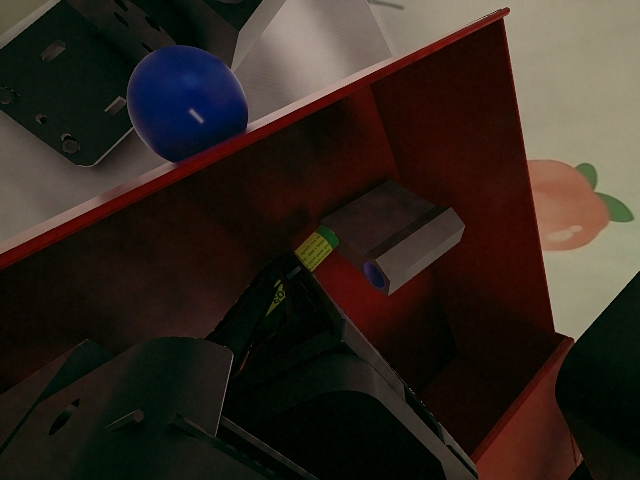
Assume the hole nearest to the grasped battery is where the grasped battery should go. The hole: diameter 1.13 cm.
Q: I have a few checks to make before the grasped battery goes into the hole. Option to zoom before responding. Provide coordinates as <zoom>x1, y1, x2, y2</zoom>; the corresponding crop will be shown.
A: <zoom>280, 170, 440, 330</zoom>
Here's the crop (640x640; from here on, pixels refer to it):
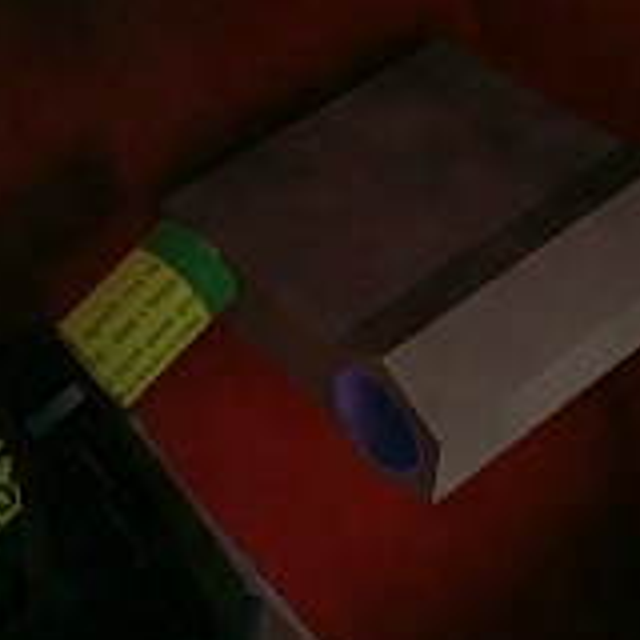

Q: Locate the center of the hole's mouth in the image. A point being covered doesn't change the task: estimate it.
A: [375, 421]

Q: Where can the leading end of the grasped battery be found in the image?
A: [208, 248]

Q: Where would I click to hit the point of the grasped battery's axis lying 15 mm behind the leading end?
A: [104, 354]

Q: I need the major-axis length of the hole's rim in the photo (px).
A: 118 px

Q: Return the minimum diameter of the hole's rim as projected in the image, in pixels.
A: 52 px

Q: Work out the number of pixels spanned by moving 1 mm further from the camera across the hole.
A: 4.7

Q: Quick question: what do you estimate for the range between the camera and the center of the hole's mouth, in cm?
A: 13.0 cm

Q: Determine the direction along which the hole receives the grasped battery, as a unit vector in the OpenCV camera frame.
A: [0.79, -0.48, 0.37]

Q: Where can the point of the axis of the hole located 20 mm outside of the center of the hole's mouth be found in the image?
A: [216, 535]

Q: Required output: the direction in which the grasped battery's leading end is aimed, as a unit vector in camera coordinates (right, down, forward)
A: [0.68, -0.69, 0.22]

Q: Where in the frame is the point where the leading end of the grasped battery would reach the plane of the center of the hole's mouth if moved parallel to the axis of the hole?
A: [232, 234]

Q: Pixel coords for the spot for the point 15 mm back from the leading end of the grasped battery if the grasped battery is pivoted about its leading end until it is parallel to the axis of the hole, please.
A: [86, 322]

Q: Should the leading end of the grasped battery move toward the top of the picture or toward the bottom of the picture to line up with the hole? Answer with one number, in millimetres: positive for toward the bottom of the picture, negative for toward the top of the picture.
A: 23.2

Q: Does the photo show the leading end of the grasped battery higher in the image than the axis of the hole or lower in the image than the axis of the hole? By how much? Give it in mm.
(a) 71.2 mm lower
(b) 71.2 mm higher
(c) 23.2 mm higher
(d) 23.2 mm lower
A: c

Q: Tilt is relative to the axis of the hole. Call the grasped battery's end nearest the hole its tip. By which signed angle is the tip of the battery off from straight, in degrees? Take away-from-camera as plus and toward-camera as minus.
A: -10°

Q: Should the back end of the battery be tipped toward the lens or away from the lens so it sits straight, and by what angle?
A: Toward the lens, 10°

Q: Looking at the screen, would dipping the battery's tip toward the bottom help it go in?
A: Yes

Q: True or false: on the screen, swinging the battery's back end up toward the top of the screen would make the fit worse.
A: False

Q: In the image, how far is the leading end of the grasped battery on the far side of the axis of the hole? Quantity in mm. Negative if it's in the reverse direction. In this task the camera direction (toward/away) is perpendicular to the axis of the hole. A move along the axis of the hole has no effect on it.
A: 3.3

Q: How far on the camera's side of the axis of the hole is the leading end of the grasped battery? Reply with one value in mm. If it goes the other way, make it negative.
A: -3.3
